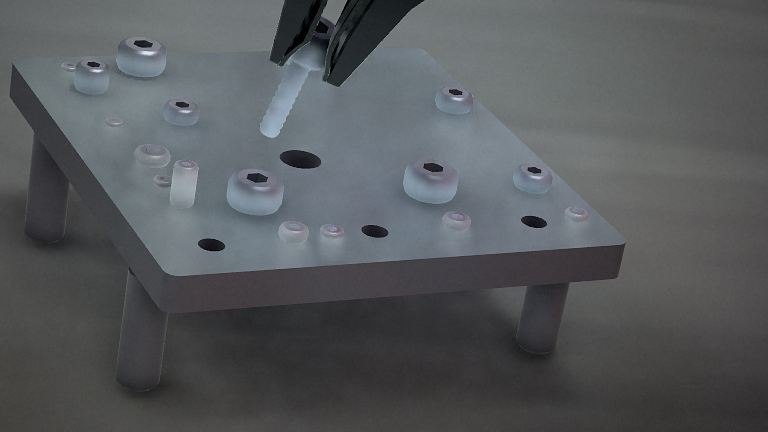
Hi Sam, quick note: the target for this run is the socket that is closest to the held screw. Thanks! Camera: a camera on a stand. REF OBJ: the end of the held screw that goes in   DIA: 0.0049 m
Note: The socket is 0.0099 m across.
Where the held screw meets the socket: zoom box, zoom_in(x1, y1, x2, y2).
zoom_in(150, 0, 380, 230)
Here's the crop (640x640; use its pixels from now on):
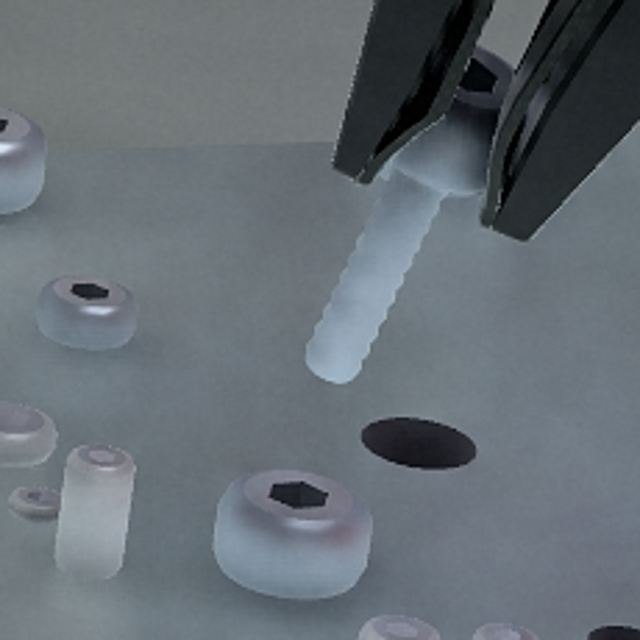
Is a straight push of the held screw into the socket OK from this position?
Not yet. Tilt the held screw's back end 14° left and 11° to the far side, pivoting on its bottom. Shift the held screw 8.3 mm right and 6.7 mm to the far side. Then guide it straight in.
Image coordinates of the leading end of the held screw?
(329, 365)
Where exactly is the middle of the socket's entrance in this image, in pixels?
(418, 443)
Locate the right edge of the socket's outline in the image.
(477, 452)
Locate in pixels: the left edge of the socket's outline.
(359, 434)
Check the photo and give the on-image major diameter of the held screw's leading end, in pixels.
60
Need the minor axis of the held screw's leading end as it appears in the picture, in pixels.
34
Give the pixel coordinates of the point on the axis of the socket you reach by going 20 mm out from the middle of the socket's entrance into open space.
(452, 227)
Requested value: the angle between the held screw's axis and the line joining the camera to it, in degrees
56
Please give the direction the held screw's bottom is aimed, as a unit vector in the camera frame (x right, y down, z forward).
[-0.39, 0.72, 0.57]
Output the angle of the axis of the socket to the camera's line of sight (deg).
65
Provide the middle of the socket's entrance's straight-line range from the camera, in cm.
56.1 cm
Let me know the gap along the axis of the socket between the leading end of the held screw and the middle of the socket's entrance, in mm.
8.9
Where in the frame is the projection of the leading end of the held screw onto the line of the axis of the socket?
(433, 348)
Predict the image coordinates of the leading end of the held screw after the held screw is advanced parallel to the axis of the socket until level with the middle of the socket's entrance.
(315, 462)
